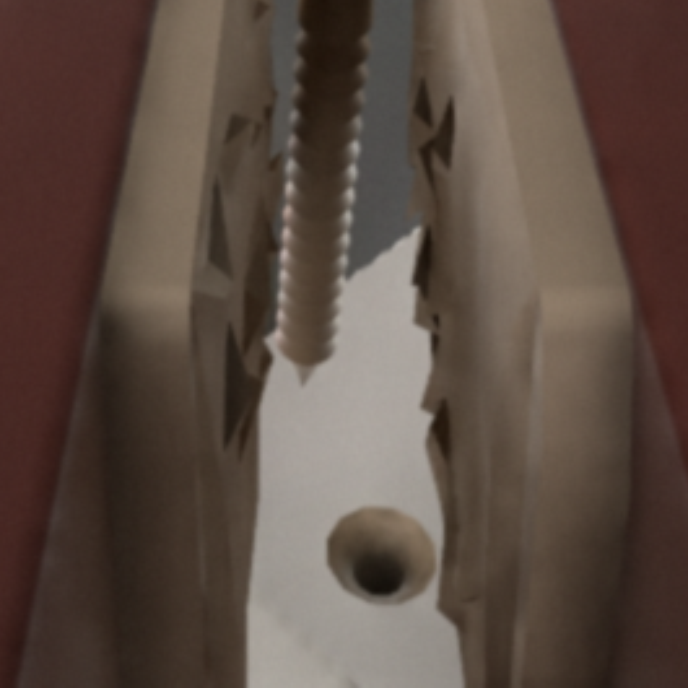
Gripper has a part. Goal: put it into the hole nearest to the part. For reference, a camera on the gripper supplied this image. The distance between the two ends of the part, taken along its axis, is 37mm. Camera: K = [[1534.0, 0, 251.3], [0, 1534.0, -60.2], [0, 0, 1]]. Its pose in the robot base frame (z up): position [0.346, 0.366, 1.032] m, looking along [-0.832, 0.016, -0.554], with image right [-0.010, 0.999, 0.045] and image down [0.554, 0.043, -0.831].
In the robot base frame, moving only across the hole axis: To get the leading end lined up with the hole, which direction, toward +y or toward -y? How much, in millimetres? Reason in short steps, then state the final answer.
Move to the right ≈ 6.3 mm, along [0.14, 0.99, 0.00]
Move away from the viewer ≈ 4.9 mm, along [-0.99, 0.14, 0.00]
y: 6.3 × 0.99 + 4.9 × 0.14 = 6.9 mm
Answer: 6.9 mm +y
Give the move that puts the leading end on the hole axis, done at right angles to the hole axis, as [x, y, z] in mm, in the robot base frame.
[-4.0, 6.9, 0.0]
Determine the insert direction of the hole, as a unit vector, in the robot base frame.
[0.00, 0.00, -1.00]
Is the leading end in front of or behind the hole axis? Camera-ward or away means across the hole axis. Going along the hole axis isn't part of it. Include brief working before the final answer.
Leading end at (302,387), hole at (381,554)
Gap along the axis ≈ 21.6 mm
Pushed straight in, it lands at (282,603)
Its miss has a component of 64.3 px toward the viewer
Scale that way ≈ 13.08 px/mm
Offset = 64.3 / 13.08 = 4.9 mm
Answer: In front
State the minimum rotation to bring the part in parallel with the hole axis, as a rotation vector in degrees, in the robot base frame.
[-1, -7, 0]
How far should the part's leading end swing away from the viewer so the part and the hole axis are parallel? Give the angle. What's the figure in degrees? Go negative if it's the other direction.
-7
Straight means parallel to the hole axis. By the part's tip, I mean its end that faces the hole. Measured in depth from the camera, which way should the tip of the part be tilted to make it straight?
Toward the camera
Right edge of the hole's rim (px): (429,562)
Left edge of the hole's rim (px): (334,546)
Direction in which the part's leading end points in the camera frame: [-0.03, 0.76, 0.65]
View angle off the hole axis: 35°
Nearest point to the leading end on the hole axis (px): (413,340)
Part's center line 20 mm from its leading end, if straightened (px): (326,130)
